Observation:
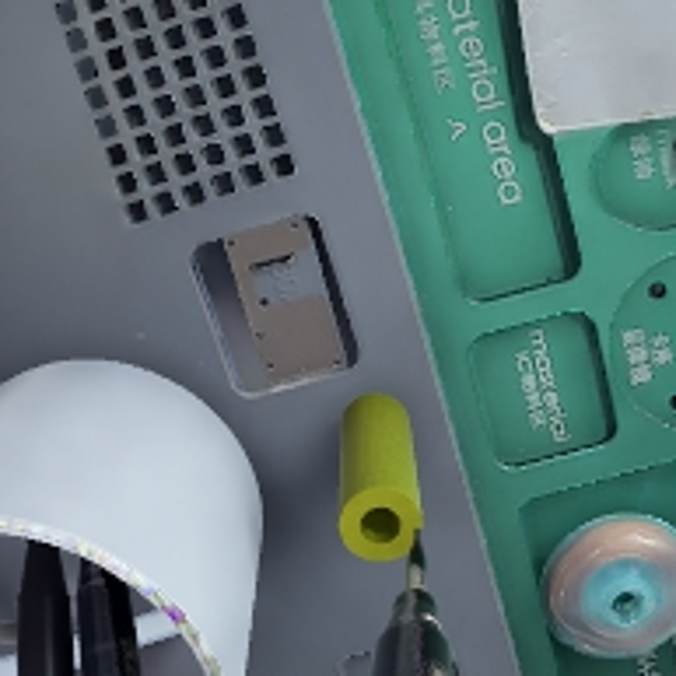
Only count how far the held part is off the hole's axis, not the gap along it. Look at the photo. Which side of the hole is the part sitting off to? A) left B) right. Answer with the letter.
B

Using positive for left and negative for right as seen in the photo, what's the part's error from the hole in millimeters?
-7 mm

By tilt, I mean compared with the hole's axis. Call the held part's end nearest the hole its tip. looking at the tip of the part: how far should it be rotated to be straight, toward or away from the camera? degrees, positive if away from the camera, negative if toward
-6°

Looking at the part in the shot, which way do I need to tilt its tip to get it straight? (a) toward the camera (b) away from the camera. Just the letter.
a

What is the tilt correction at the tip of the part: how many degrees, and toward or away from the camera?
6° toward the camera

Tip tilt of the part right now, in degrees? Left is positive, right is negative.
-4°
